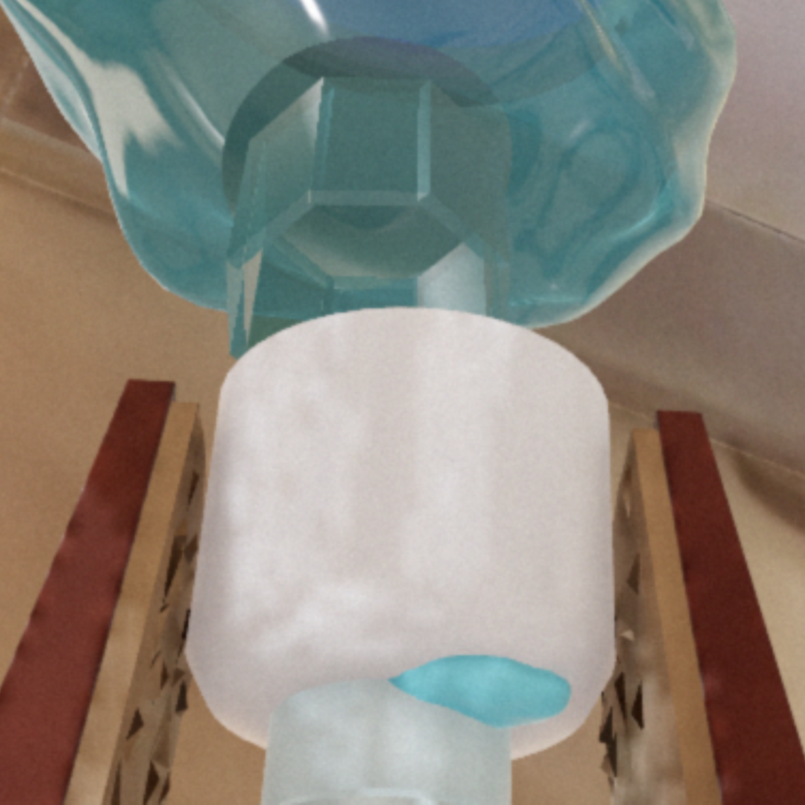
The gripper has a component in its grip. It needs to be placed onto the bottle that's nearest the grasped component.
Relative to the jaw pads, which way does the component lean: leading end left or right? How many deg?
0 deg
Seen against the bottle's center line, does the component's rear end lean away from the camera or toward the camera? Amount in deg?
away, 20 deg
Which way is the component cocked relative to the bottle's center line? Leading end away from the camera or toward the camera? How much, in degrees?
toward, 20 deg
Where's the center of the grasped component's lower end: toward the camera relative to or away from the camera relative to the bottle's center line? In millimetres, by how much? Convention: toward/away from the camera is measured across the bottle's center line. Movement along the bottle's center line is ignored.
away, 2.1 mm
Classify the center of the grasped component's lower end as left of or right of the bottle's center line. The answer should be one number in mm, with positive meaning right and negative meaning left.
4.1
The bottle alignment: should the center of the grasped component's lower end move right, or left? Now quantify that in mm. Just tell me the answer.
left, 4.1 mm
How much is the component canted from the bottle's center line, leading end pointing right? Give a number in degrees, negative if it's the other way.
2
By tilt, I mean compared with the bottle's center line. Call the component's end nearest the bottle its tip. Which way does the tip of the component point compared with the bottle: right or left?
Right
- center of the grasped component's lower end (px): (414, 418)
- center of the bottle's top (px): (368, 309)
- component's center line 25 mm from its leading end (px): (398, 733)
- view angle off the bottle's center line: 36 deg
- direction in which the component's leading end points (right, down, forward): [0.00, -0.75, 0.66]
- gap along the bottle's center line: 11.7 mm
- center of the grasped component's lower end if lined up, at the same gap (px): (363, 396)
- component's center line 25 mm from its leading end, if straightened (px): (412, 663)
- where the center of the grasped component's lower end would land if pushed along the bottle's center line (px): (415, 330)
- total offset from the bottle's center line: 4.6 mm
